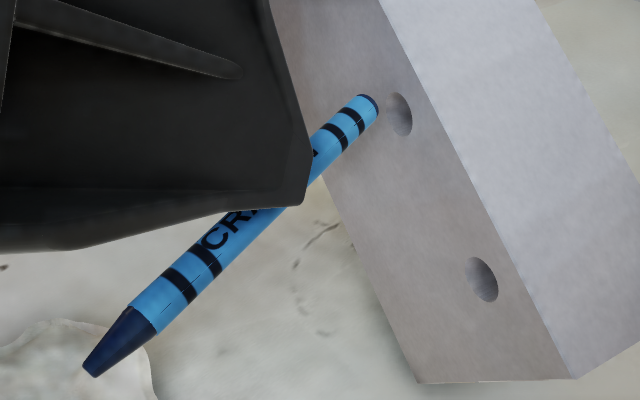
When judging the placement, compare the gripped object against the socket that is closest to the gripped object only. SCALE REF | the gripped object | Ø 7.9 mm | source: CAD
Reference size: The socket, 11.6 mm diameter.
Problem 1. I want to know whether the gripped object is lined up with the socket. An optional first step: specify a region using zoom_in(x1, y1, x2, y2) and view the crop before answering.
zoom_in(260, 30, 440, 210)
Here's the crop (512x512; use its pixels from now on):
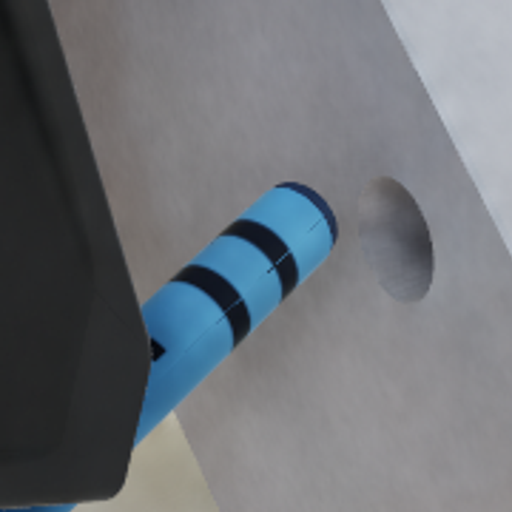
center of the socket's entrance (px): (394, 240)
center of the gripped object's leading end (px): (305, 216)
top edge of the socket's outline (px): (375, 176)
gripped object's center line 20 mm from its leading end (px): (168, 346)
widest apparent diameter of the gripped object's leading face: 84 px
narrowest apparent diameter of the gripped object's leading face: 55 px
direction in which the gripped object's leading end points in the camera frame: [0.60, -0.61, 0.51]
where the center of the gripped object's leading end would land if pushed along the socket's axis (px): (364, 197)
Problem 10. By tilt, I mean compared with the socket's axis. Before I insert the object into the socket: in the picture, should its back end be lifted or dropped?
Lifted
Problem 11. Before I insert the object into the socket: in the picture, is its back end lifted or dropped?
Dropped
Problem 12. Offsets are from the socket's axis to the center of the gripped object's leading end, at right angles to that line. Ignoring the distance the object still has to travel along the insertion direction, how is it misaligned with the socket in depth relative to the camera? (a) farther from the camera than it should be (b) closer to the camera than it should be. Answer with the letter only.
a
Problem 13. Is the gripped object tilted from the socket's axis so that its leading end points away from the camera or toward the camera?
away
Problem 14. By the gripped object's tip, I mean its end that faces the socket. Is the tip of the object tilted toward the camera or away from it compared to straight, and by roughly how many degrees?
Away from the camera, 15°
